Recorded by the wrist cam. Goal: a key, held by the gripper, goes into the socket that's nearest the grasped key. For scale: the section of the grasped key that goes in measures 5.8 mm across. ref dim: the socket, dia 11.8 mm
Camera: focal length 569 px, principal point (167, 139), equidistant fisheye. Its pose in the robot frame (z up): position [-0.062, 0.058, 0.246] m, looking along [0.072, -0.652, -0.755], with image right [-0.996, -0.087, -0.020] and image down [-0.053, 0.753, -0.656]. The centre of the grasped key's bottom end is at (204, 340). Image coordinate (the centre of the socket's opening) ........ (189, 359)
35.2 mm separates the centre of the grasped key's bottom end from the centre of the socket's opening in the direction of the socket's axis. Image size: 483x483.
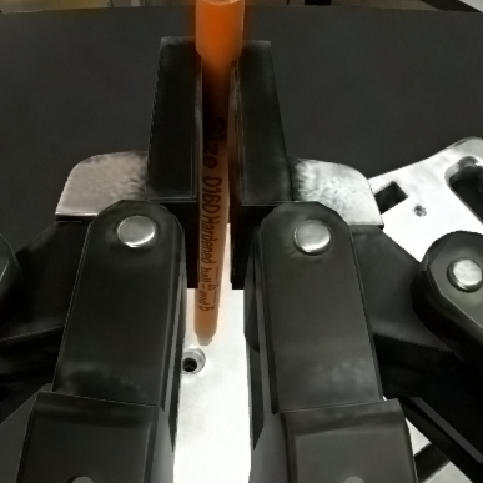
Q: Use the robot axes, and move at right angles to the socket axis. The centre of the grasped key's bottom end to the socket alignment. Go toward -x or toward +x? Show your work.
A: Move to the right ≈ -5.0 mm, along [-1.00, 0.01, 0.00]
Move away from the viewer ≈ 4.5 mm, along [-0.01, -1.00, 0.00]
x: -5.0 × -1.0 + 4.5 × -0.01 = 5.0 mm
Answer: +x
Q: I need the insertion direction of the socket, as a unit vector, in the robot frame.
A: [0.00, 0.00, -1.00]
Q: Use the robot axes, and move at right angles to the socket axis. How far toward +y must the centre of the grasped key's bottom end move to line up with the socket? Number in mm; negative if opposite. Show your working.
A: Move to the right ≈ -5.0 mm, along [-1.00, 0.01, 0.00]
Move away from the viewer ≈ 4.5 mm, along [-0.01, -1.00, 0.00]
y: -5.0 × 0.01 + 4.5 × -1.0 = -4.6 mm
Answer: -4.6
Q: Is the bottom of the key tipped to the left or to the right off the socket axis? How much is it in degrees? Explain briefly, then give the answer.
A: Bottom at (204, 340)
50 mm back along its center line: (207, 275)
If it were straight, that would be at (211, 277)
The difference has a component of 3.3 px to the left
At about 3.63 px/mm, that's 3.3 / 3.63 = 0.9 mm
Its top leans asin(0.9 / 50) = 1° that way, so its bottom points to the right
Answer: 1° right
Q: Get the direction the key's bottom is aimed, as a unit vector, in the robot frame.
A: [-0.02, 0.01, -1.00]
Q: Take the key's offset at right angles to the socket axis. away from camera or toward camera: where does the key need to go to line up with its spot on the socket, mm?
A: away from camera, 4.5 mm
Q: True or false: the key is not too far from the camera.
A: True
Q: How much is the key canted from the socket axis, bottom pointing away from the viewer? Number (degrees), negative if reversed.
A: -1
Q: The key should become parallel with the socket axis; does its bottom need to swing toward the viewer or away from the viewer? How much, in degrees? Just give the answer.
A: 1° away
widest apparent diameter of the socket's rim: 29 px
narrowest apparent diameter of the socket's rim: 27 px
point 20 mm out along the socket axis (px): (190, 343)
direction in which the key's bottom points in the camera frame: [0.04, 0.66, 0.75]
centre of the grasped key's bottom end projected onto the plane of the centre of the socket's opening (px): (201, 370)
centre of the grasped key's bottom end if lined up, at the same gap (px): (191, 328)
